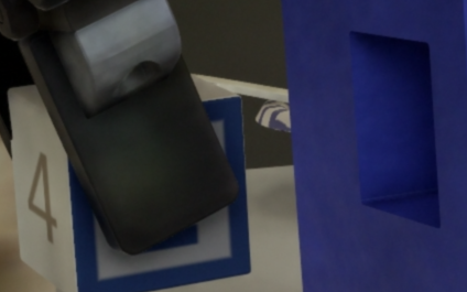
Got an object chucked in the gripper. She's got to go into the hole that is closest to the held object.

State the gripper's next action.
Turn the object 4.8° counterclockwise, as seen from its tail end. Shift the object 2.5 mm up in the image and 2.5 mm towards the camera. Then slide it straight in.
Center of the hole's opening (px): (393, 127)
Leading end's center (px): (212, 167)
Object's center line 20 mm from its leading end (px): (99, 184)
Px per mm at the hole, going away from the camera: 2.5
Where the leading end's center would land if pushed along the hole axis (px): (389, 142)
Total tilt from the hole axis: 1.2°
